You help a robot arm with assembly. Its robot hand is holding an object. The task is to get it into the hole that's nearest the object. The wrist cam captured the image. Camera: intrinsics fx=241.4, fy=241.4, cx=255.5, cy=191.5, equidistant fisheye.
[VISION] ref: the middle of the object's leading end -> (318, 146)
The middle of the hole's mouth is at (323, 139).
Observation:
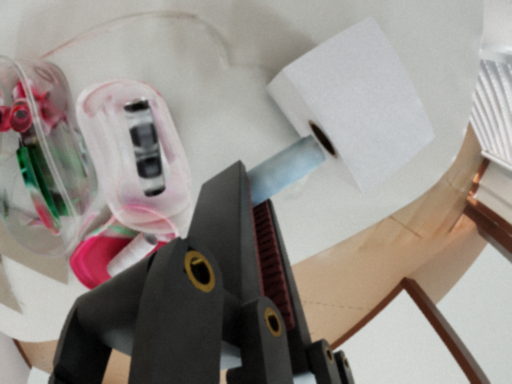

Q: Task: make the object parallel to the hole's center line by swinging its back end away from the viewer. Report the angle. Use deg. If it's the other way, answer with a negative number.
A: -2
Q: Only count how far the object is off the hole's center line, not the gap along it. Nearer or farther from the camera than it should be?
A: farther
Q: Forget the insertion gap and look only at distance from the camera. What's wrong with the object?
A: Too far from the camera.
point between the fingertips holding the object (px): (237, 197)
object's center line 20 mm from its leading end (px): (282, 169)
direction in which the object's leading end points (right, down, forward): [0.84, -0.52, -0.18]
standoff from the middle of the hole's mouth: 2.5 mm
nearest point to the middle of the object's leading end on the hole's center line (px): (318, 142)
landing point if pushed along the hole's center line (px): (323, 143)
